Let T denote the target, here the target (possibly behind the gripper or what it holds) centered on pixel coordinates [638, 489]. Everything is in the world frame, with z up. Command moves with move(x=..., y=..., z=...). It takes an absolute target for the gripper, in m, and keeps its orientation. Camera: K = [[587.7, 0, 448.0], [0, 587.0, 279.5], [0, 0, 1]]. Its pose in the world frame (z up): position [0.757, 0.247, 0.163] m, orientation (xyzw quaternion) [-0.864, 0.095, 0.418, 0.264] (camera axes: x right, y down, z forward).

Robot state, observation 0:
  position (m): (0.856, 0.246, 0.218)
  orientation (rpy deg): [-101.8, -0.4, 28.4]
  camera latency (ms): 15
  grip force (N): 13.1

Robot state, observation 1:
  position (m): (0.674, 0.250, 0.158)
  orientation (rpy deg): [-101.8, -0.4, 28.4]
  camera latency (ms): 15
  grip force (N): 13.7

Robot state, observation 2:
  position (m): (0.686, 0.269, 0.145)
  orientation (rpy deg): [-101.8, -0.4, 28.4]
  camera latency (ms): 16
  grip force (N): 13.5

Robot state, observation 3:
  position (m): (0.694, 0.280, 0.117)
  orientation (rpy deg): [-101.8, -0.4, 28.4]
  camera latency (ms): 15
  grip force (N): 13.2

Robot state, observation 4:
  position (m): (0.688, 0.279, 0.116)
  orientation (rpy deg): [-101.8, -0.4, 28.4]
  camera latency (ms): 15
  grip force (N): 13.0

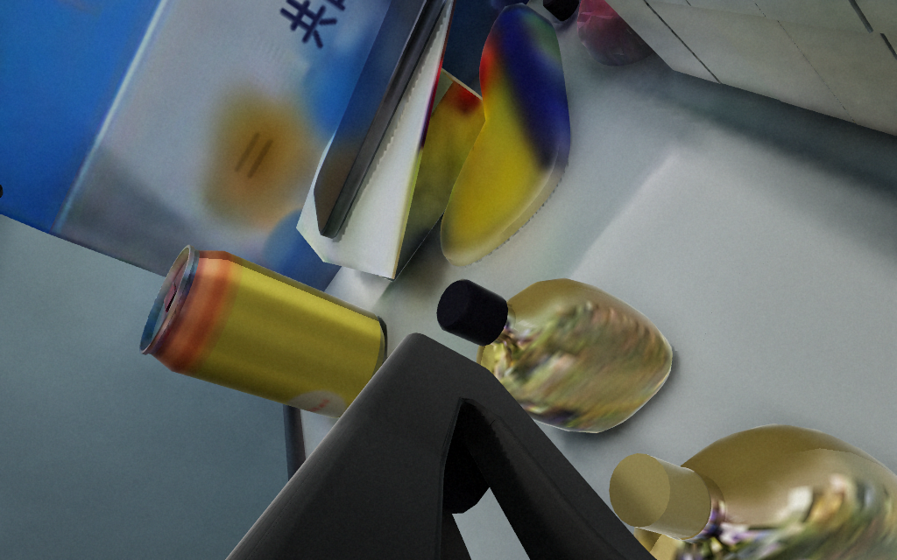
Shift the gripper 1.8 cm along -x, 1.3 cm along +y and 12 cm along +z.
move(x=0.670, y=0.292, z=0.236)
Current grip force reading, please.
13.0 N
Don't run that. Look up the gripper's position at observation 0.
(0.856, 0.246, 0.218)
